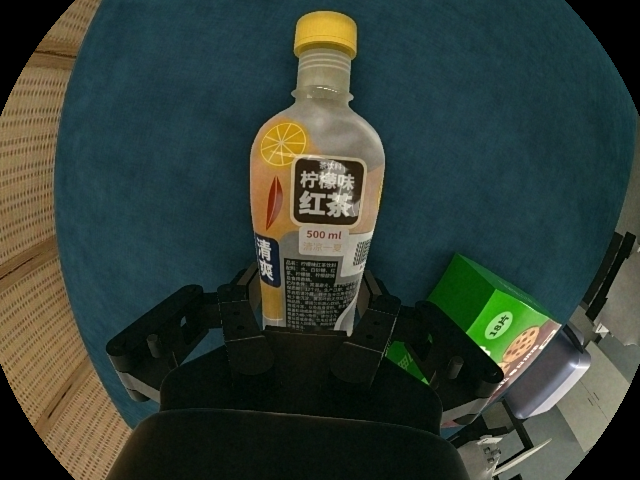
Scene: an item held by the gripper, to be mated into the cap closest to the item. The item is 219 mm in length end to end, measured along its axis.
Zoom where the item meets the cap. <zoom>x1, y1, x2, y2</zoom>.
<zoom>190, 0, 460, 270</zoom>
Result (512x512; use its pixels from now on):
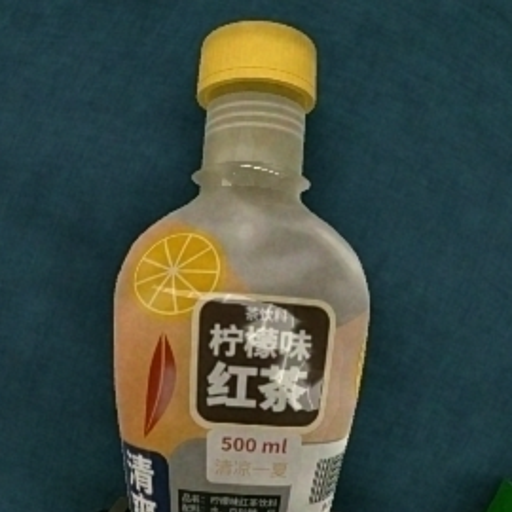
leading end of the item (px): (256, 111)
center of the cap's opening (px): (255, 101)
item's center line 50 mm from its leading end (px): (243, 288)
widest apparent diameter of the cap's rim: 101 px
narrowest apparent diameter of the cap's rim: 38 px
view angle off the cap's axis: 66°
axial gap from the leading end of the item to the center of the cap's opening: 2.4 mm
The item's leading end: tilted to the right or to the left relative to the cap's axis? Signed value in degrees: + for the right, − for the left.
1
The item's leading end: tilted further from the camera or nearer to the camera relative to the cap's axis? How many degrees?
further, 1°
